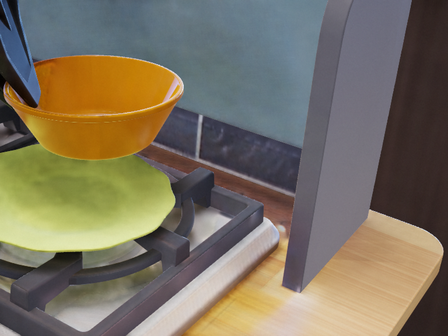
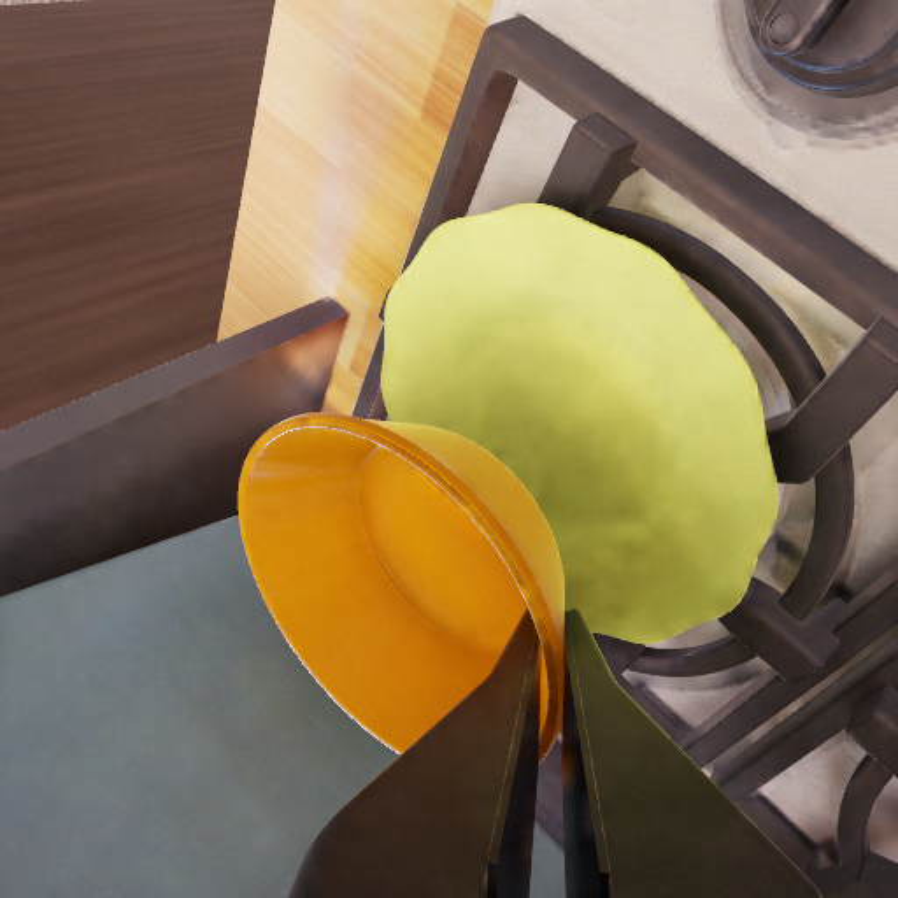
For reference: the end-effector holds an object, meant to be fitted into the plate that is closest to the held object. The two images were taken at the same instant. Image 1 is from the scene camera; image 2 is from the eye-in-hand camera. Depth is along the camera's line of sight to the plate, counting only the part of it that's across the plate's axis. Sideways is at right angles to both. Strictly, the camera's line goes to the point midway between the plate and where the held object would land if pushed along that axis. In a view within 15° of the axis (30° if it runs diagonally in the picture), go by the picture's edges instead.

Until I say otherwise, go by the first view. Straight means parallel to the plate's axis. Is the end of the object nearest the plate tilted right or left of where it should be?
right
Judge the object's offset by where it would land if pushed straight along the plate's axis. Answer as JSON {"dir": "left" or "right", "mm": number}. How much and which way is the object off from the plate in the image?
{"dir": "right", "mm": 10.2}
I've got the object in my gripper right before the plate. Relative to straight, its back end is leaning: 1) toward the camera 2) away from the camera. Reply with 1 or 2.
2
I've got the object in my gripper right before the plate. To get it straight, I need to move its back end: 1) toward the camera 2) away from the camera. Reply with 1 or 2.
1
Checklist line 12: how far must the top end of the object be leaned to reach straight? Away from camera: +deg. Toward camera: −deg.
-3°
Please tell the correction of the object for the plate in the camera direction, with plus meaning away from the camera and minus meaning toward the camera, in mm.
-12.6 mm
